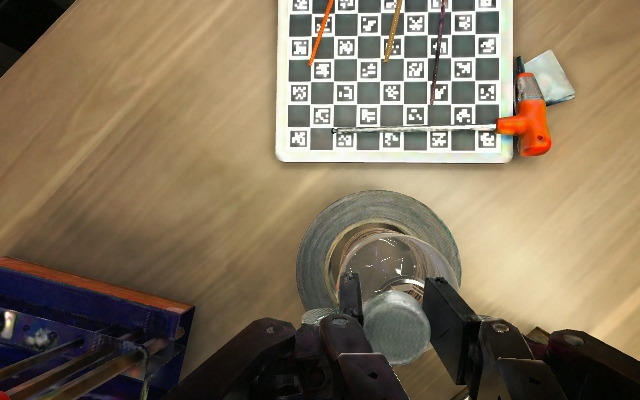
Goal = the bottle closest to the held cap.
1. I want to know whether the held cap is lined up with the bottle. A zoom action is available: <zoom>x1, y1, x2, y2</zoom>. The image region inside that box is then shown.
<zoom>320, 250, 460, 390</zoom>
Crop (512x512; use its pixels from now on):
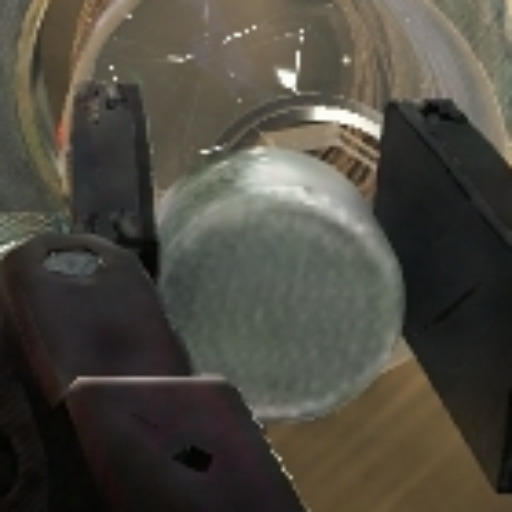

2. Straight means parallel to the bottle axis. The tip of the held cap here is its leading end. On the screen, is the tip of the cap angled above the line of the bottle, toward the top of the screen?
Yes

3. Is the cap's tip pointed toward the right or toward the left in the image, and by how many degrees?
Toward the left, 6°

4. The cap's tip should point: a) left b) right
b

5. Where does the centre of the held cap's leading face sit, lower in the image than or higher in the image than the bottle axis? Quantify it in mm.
Lower, 0.5 mm

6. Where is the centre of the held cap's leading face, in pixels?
[260, 261]

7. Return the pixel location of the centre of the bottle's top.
[321, 224]

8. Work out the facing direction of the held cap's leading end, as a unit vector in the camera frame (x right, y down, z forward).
[-0.02, -0.25, 0.97]

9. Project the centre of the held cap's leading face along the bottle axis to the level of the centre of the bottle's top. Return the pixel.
[248, 228]

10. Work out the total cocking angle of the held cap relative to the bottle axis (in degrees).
17°
